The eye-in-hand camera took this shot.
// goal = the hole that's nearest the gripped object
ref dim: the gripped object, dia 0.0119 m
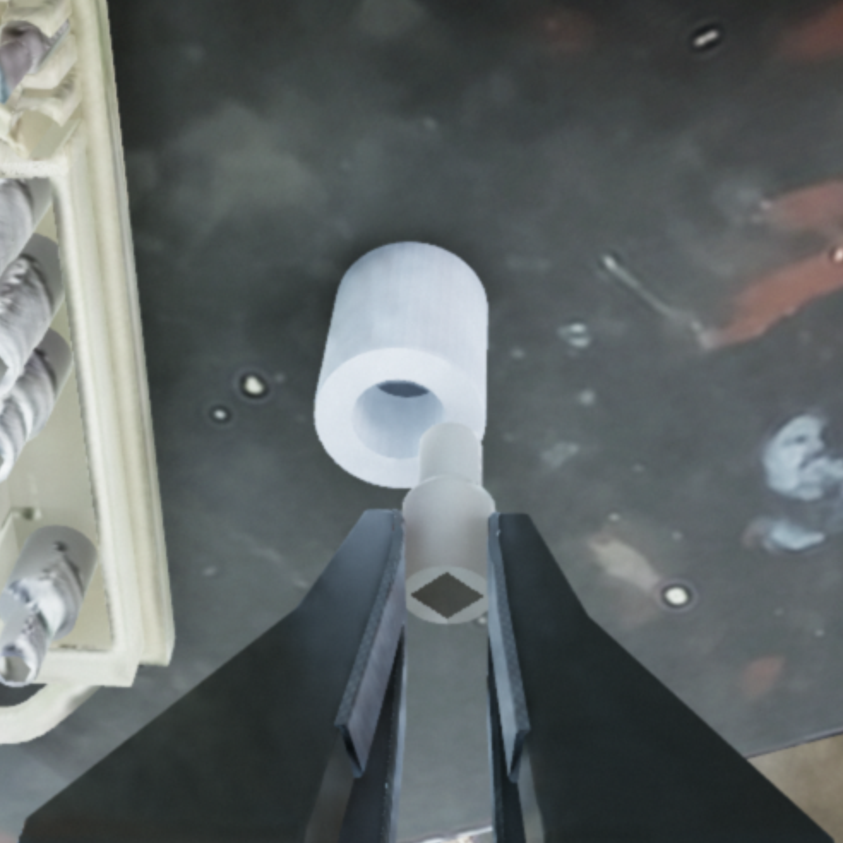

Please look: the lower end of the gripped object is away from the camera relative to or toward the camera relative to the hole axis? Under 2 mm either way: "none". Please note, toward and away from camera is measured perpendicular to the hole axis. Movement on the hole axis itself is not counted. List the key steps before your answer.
Leading end at (450, 442), hole at (399, 419)
Gap along the axis ≈ 3.3 mm
Pushed straight in, it lands at (451, 427)
Its miss has a component of 3.4 px away from the camera
Scale that way ≈ 5.99 px/mm
Offset = 3.4 / 5.99 = 0.6 mm
Answer: none
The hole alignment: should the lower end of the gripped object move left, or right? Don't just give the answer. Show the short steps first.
Leading end at (450, 442), hole at (399, 419)
Gap along the axis ≈ 3.3 mm
Pushed straight in, it lands at (451, 427)
Its miss has a component of 52.7 px right
Scale that way ≈ 7.26 px/mm
Offset = 52.7 / 7.26 = 7.3 mm
Answer: left
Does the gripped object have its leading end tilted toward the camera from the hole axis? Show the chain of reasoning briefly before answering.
If it were straight, the gripped object would be seen about 36° from end-on
It's seen about 47° from end-on
Its rear end leans 47 - 36 = 11° away from the camera, so its leading end points toward the camera
Answer: yes
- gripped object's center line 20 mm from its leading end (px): (447, 562)
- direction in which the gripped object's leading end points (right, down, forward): [0.04, -0.59, 0.81]
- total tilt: 11°
